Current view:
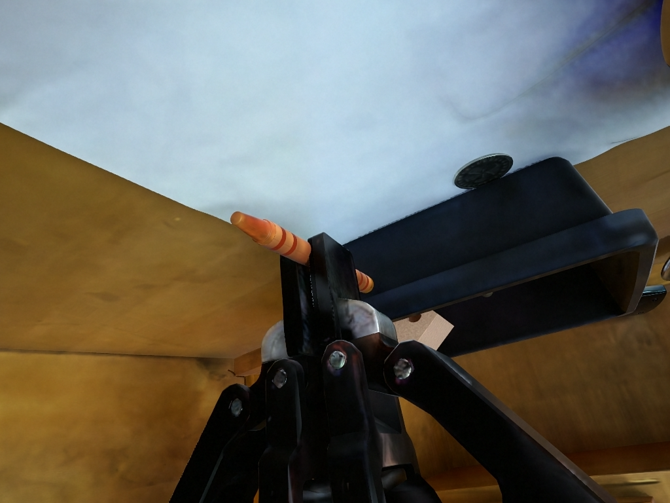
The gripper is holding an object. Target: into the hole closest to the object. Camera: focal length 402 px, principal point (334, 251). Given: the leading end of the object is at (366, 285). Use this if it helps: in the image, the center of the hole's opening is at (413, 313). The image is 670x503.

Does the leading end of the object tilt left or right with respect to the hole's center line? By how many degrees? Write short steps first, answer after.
Leading end at (366, 285)
50 mm back along its center line: (306, 254)
If it were straight, that would be at (308, 249)
The difference has a component of 2.1 px left
At about 2.54 px/mm, that's 2.1 / 2.54 = 0.8 mm
Its back end leans asin(0.8 / 50) = 1° that way, so its leading end points right
=> right, 1 deg

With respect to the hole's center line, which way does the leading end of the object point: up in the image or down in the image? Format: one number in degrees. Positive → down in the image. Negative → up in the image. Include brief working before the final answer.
Leading end at (366, 285)
50 mm back along its center line: (306, 254)
If it were straight, that would be at (308, 249)
The difference has a component of 4.6 px down in the image
At about 2.72 px/mm, that's 4.6 / 2.72 = 1.7 mm
Its back end leans asin(1.7 / 50) = 2° that way, so its leading end points up in the image
=> -2

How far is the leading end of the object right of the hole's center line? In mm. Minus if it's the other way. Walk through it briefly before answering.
Leading end at (366, 285), hole at (413, 313)
Gap along the axis ≈ 75.2 mm
Pushed straight in, it lands at (415, 315)
Its miss has a component of 2.2 px right
Scale that way ≈ 1.62 px/mm
Offset = 2.2 / 1.62 = 1.4 mm
=> +1.4

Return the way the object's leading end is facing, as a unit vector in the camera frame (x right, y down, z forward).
[0.47, 0.28, 0.83]

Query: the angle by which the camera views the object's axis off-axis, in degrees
27 deg
